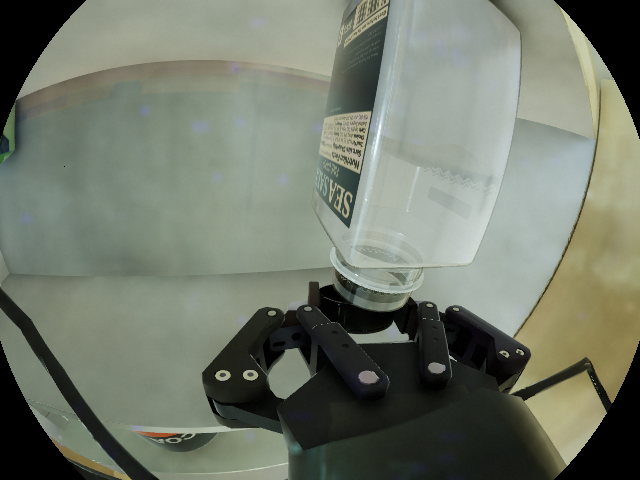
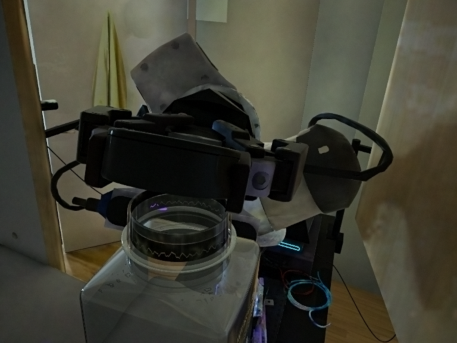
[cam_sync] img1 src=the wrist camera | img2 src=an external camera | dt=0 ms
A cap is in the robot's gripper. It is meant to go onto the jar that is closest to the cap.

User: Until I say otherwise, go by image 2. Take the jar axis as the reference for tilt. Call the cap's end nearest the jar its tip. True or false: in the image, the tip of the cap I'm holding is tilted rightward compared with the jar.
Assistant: False
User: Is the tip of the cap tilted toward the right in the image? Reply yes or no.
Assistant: no
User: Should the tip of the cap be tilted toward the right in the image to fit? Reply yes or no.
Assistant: yes
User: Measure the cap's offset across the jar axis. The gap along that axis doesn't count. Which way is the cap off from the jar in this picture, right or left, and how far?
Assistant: Left, 5.1 mm
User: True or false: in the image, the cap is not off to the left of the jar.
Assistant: False
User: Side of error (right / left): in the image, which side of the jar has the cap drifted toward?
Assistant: Left
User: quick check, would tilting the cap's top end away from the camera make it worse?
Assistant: yes
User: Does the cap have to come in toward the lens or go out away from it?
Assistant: out
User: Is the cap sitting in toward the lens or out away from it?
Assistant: in
